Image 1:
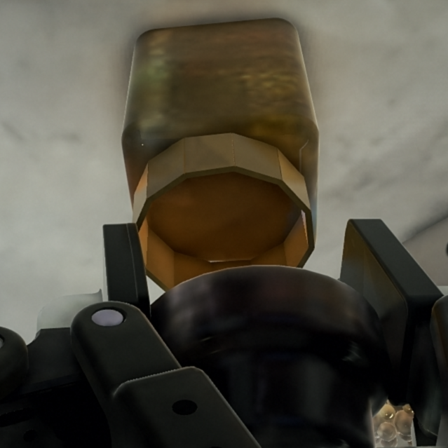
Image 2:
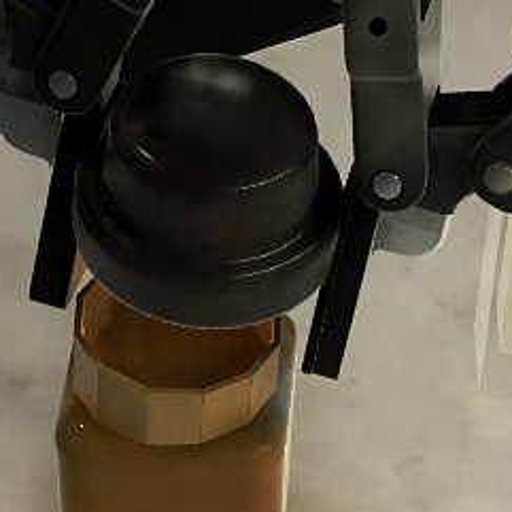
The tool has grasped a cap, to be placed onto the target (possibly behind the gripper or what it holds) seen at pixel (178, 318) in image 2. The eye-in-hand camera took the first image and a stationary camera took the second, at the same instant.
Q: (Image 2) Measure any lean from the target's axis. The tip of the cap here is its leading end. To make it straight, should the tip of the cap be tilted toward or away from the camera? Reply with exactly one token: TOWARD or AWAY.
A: TOWARD

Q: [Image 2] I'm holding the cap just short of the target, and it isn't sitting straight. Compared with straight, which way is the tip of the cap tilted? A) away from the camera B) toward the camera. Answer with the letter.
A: A

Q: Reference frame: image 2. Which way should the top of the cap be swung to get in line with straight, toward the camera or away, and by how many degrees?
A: Away from the camera, 7°

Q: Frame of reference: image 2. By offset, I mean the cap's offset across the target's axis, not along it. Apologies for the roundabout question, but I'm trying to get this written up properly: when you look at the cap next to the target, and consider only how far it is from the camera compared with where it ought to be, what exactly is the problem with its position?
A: It's too close to the camera

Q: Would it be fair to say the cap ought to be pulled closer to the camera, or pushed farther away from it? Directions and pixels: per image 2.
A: pushed

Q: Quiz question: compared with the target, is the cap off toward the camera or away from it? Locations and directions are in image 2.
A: Toward it

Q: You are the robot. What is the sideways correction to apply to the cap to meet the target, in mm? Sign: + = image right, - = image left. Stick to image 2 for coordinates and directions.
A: -4.4 mm

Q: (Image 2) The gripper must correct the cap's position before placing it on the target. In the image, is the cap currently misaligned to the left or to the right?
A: To the right

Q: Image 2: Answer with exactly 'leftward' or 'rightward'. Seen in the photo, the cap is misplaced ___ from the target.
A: rightward
